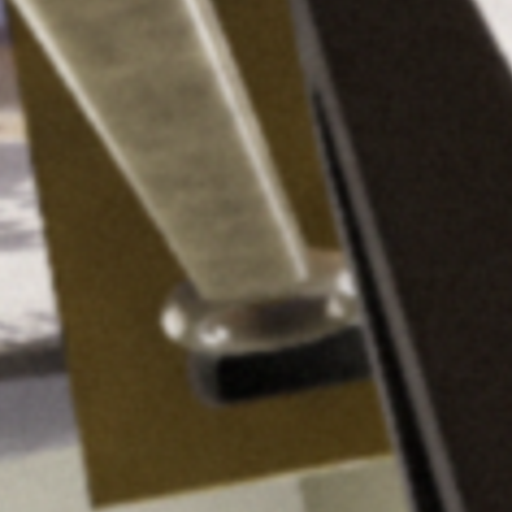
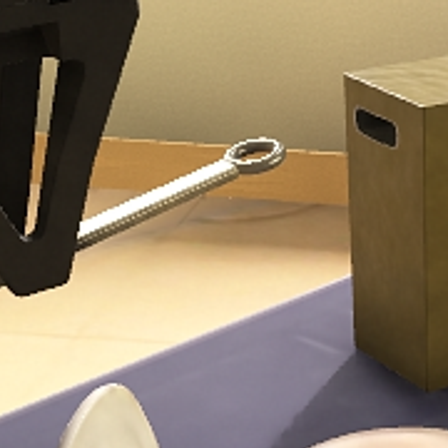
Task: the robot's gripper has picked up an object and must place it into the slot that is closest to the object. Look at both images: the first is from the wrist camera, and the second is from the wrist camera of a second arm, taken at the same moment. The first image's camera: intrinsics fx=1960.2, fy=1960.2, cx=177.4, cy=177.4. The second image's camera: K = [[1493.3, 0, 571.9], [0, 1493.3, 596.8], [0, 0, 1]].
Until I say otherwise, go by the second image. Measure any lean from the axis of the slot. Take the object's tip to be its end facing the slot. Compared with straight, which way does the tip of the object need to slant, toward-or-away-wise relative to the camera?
Away from the camera
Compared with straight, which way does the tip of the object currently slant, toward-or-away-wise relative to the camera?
Toward the camera
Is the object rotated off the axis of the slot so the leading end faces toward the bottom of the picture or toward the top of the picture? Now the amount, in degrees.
up, 12 deg
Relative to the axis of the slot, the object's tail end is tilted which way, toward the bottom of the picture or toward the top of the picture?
down
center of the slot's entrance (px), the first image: [299, 352]
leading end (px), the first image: [283, 331]
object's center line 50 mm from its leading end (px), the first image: [179, 128]
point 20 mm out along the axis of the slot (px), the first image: [289, 339]
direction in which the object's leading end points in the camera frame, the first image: [0.18, 0.34, 0.92]
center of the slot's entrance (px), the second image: [376, 128]
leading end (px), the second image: [281, 144]
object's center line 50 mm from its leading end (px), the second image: [129, 213]
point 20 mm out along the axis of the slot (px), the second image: [318, 138]
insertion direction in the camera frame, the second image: [0.77, -0.33, 0.55]
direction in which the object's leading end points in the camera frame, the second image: [0.73, -0.51, 0.45]
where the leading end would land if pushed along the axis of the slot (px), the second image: [375, 127]
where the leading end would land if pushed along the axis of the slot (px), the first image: [300, 353]
